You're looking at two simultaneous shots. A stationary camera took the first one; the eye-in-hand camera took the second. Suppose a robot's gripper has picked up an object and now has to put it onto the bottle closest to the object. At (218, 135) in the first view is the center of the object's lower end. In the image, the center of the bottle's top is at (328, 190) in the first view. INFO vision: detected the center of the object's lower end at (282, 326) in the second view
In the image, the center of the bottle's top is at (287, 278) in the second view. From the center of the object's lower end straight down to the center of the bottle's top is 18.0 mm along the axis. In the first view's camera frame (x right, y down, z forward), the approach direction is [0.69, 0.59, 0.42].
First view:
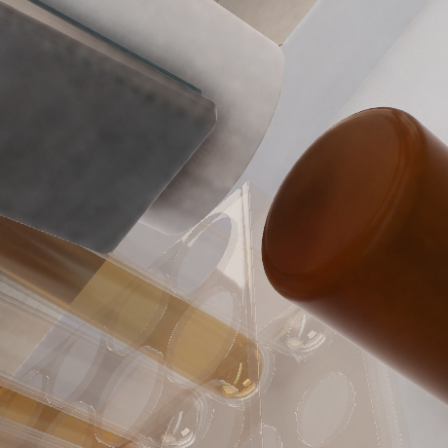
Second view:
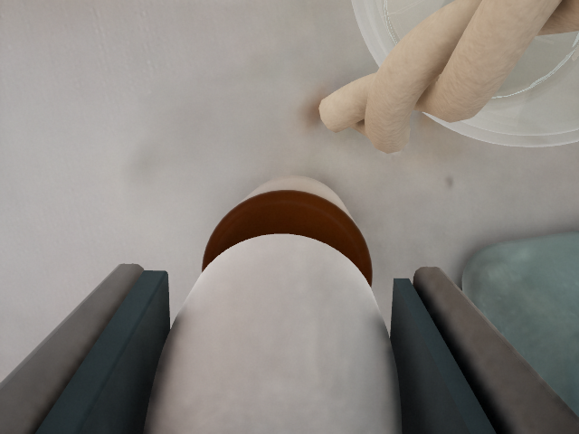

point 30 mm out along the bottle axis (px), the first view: (168, 70)
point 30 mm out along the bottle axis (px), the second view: (284, 327)
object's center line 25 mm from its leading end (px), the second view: (275, 414)
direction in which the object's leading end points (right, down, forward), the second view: [0.02, -0.22, 0.97]
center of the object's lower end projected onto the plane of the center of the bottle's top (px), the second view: (284, 297)
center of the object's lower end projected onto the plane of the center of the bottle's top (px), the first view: (311, 203)

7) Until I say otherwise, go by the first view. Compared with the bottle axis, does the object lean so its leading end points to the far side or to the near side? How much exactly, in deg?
near side, 3°

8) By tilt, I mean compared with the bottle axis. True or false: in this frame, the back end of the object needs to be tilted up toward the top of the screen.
True

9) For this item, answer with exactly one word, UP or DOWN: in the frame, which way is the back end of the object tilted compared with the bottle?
DOWN

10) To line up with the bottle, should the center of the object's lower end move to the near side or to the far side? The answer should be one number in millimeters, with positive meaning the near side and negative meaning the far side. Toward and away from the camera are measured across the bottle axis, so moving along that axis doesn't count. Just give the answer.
2.0

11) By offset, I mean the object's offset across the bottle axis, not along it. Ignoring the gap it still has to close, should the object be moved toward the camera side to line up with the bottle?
Yes

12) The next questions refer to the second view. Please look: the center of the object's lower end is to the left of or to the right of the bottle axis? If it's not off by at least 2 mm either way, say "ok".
ok

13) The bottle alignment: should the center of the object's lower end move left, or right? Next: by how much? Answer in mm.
right, 0.6 mm
